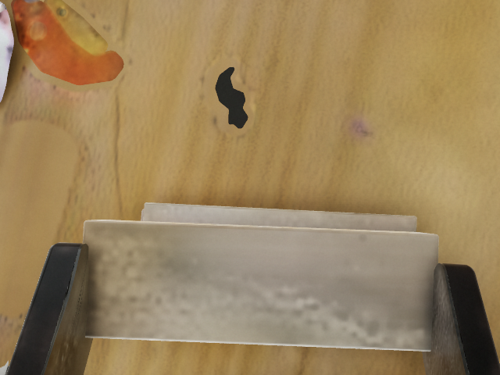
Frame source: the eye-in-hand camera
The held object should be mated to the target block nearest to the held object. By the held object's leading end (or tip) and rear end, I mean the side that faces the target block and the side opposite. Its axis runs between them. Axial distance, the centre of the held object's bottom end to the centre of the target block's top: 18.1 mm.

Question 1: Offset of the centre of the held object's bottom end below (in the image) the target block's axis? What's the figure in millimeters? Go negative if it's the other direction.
5.3
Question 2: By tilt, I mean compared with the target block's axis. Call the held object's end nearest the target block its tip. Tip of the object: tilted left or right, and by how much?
Left by 12°
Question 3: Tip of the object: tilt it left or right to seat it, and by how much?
Right by 12°
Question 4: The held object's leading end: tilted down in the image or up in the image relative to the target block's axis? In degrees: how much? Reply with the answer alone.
up, 3°
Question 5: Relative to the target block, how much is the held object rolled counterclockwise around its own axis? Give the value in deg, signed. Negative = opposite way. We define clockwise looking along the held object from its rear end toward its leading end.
1
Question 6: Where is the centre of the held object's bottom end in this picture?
[258, 277]
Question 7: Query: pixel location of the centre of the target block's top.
[270, 254]
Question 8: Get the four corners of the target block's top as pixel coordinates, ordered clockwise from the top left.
[142, 200], [418, 214], [415, 314], [135, 290]
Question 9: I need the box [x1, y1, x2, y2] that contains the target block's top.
[135, 200, 418, 314]
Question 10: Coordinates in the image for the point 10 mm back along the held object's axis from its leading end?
[258, 283]
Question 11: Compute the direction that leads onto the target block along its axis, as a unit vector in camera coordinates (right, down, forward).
[0.21, 0.10, 0.97]
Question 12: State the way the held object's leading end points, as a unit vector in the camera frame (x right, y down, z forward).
[0.00, 0.05, 1.00]
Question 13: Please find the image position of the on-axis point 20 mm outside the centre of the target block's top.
[255, 255]
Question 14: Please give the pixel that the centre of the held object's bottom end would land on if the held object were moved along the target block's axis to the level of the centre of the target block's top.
[271, 273]
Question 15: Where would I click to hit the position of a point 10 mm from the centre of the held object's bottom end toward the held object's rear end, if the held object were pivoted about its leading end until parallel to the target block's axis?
[249, 280]
